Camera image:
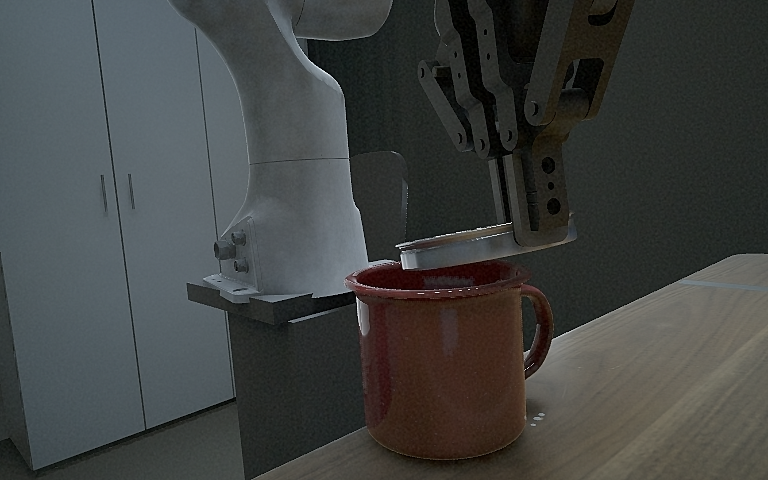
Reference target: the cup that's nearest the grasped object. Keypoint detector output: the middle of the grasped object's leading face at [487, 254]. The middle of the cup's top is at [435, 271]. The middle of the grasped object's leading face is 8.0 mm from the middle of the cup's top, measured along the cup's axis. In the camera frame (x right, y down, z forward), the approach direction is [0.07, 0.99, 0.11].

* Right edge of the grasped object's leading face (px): [576, 238]
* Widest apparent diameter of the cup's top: 187 px
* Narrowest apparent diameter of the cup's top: 33 px
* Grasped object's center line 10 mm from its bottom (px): [483, 234]
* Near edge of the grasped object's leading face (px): [491, 259]
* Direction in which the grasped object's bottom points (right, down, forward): [0.19, 0.98, -0.01]
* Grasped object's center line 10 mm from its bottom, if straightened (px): [486, 234]
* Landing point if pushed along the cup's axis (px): [488, 270]
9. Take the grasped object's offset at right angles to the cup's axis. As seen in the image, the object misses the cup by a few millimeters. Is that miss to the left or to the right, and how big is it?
To the right, 25.9 mm
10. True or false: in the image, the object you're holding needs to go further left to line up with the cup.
True
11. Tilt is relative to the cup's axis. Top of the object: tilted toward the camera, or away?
Away
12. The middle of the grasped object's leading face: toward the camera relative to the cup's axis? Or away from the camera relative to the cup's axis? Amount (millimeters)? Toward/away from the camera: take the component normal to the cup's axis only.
Can't tell exactly from this view: probably between 9.0 mm toward and 3.0 mm away. A closer look or another angle would help.
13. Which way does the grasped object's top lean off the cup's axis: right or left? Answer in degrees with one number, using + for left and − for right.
8
